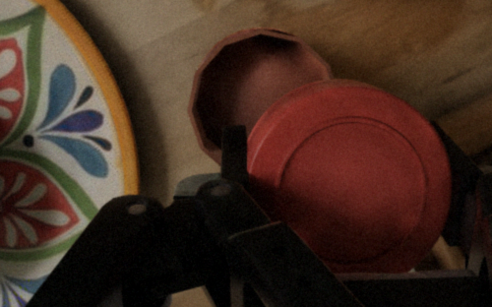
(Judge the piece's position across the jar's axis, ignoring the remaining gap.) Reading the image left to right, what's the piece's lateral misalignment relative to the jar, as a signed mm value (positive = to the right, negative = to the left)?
+20.3 mm
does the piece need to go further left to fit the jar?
yes
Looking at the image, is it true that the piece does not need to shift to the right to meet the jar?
Yes
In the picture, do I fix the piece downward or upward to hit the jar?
Fix it upward in the picture.
